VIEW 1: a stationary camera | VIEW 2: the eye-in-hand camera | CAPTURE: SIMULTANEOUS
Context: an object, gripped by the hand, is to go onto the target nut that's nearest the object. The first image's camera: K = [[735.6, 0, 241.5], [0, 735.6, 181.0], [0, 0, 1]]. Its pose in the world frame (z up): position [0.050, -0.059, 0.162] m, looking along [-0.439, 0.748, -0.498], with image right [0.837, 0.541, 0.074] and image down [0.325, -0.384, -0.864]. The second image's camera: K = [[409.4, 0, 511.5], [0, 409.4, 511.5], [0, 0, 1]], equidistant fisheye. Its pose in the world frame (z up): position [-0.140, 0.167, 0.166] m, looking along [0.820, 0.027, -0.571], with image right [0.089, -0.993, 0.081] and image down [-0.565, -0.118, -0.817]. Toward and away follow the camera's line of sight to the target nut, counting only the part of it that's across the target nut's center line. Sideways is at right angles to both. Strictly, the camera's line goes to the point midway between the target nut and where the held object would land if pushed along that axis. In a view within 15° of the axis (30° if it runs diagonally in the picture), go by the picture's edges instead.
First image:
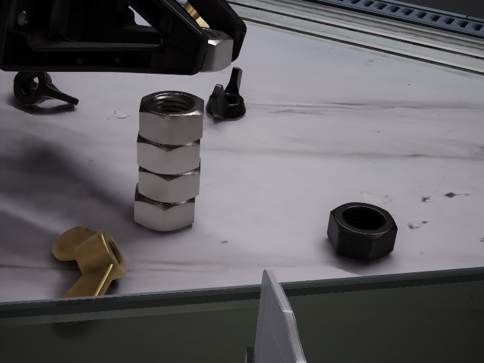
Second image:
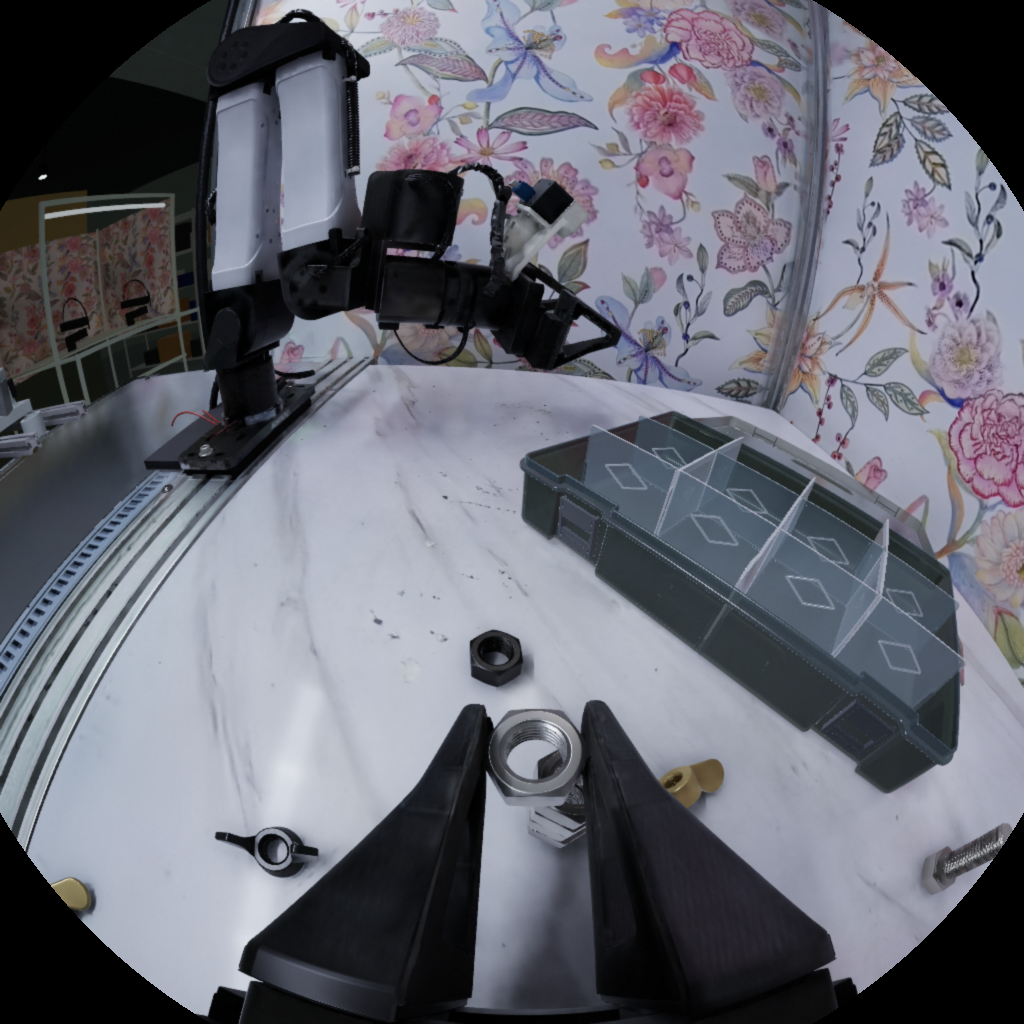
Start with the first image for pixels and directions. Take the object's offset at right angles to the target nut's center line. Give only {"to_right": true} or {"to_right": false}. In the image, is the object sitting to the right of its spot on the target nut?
{"to_right": true}

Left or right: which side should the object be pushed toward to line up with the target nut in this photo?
left

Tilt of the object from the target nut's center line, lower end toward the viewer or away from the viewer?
toward

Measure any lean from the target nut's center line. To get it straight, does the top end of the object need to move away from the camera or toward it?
Toward

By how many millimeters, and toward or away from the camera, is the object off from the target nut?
12 mm away from the camera.

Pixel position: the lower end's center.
(195, 64)

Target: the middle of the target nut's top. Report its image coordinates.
(173, 102)

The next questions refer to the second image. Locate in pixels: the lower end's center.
(534, 765)

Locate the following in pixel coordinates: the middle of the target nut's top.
(578, 779)

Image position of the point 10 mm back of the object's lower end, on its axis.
(535, 753)

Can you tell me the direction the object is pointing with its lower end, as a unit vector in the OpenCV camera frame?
[0.03, 0.81, 0.59]

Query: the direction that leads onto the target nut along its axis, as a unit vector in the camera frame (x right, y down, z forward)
[-0.08, 0.82, 0.57]

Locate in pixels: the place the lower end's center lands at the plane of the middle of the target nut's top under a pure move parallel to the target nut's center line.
(529, 777)

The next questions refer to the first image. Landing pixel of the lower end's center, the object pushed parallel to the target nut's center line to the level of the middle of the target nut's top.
(194, 90)

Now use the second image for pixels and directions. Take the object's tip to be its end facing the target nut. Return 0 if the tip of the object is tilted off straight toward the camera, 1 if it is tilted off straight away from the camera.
1
